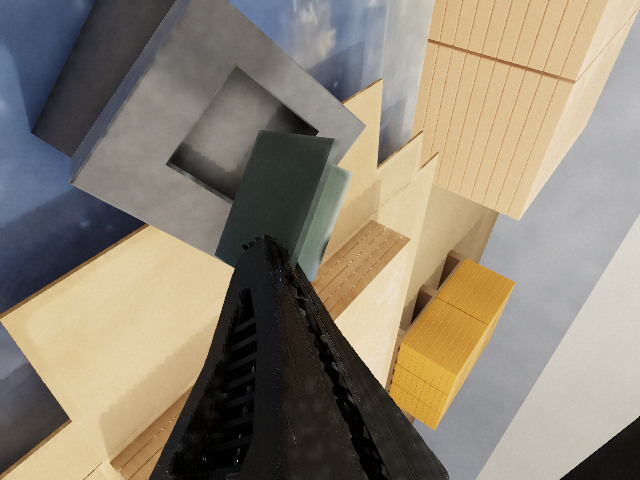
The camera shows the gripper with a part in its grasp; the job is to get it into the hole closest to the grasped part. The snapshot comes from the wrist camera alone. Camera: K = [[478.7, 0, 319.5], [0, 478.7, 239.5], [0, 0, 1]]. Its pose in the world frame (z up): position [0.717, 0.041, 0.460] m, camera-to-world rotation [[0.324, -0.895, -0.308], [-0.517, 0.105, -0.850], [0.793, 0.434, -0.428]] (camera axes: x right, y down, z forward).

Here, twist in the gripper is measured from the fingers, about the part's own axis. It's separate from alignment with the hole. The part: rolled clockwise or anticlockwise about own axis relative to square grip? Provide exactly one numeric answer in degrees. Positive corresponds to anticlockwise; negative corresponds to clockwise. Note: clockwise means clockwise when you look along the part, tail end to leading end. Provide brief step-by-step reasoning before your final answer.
Across its leading end, its midline runs from (266, 268) to (308, 152)
Square in the fingers, that would run from (268, 269) to (306, 151)
So it's rolled about 2° clockwise
=> -2
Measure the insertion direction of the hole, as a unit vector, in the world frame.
[0.00, -0.53, -0.85]
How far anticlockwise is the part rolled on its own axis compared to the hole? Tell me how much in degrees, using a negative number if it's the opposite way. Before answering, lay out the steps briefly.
Across its leading end, its midline runs from (266, 268) to (308, 152)
Matched to the hole, that would run from (256, 265) to (316, 158)
So it's rolled about 11° anticlockwise
=> 11
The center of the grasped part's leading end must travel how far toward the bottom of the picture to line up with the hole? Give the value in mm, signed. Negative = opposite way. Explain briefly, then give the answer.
Leading end at (287, 210), hole at (246, 147)
Gap along the axis ≈ 30.2 mm
Pushed straight in, it lands at (261, 183)
Its miss has a component of 38.5 px toward the bottom of the picture
Scale that way ≈ 2.36 px/mm
Offset = 38.5 / 2.36 = 16.3 mm
=> -16.3
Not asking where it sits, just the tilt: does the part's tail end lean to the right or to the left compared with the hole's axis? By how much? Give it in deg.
Right, 11°
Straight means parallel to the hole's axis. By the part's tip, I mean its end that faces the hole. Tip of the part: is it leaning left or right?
Left.
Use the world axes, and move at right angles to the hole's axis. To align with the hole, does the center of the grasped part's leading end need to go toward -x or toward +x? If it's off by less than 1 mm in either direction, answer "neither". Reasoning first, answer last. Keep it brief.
Move to the right ≈ -5.5 mm, along [0.35, -0.80, 0.49]
Move toward the bottom of the picture ≈ -16.3 mm, along [-0.94, -0.30, 0.19]
x: -5.5 × 0.35 + -16.3 × -0.94 = 13.4 mm
=> +x
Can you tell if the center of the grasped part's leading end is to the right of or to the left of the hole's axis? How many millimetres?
Right, 5.5 mm
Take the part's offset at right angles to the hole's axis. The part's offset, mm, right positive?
5.5 mm
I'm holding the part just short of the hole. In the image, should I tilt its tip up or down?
Up
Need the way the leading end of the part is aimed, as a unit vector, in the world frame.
[-0.21, -0.40, -0.89]
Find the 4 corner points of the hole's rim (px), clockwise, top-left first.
(235, 62), (319, 131), (255, 218), (165, 164)
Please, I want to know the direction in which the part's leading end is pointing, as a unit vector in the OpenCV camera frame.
[-0.57, -0.24, 0.79]
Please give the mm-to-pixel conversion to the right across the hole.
2.5
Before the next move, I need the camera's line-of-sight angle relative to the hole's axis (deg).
22°
